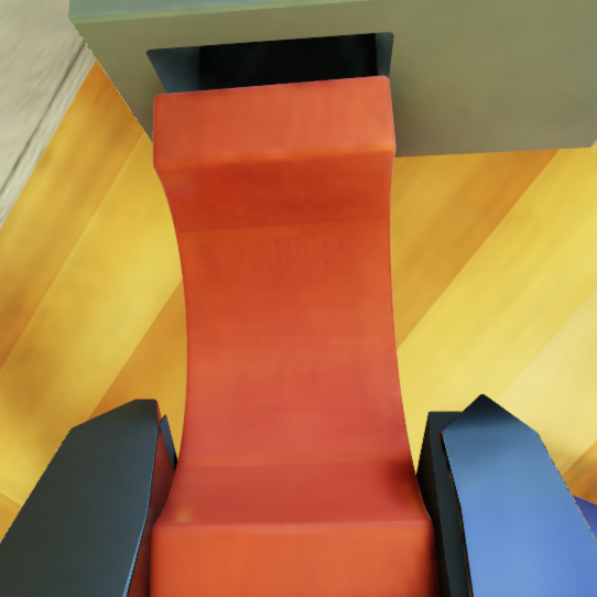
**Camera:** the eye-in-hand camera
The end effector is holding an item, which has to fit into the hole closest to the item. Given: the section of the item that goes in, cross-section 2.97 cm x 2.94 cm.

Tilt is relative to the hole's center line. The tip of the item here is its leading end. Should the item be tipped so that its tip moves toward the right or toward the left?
Its tip should move toward the right.
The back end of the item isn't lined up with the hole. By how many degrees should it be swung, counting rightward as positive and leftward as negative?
-2°
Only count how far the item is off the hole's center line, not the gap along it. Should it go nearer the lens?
Yes
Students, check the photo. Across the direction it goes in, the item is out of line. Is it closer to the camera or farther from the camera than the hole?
Farther
